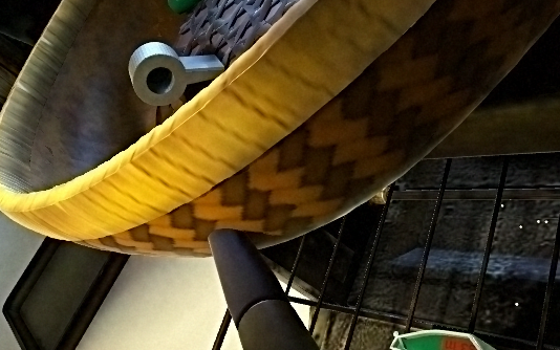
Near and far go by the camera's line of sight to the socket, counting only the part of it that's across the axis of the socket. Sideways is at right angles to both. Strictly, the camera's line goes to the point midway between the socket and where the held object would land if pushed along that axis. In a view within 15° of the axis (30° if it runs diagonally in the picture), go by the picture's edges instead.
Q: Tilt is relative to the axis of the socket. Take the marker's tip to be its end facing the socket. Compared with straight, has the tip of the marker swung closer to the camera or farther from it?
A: closer
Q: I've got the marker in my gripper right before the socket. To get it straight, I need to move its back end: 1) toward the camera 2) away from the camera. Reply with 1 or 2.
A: 1
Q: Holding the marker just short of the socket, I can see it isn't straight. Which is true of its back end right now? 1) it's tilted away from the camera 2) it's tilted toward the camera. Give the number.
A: 1
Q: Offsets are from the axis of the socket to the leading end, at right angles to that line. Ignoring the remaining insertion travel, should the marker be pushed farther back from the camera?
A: Yes.
